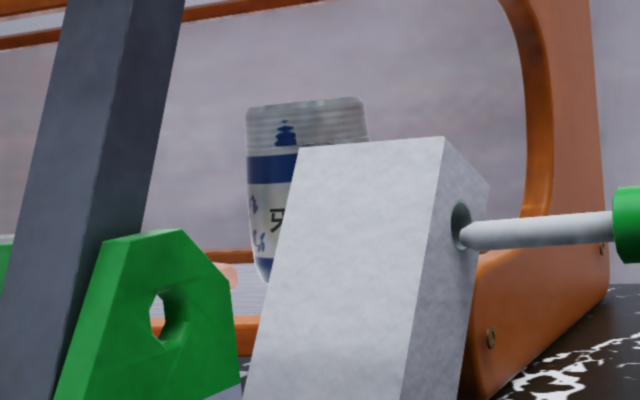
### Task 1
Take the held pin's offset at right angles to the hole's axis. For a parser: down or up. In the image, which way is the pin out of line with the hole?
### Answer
down
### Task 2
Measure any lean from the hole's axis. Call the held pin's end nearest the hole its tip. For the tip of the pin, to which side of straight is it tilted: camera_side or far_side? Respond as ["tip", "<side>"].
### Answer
["tip", "camera_side"]
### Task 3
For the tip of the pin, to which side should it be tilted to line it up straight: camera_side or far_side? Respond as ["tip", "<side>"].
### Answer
["tip", "far_side"]
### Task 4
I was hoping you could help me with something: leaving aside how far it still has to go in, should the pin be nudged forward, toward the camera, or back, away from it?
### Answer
back
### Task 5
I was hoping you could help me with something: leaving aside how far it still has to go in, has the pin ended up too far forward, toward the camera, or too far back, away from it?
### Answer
forward
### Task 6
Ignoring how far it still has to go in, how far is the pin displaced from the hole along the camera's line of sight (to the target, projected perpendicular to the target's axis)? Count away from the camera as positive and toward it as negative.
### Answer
-1.2 mm
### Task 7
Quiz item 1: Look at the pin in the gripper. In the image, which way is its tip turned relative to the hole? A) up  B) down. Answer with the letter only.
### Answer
B
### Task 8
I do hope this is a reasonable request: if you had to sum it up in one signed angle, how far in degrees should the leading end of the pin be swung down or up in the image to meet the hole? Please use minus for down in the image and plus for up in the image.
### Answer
+3°
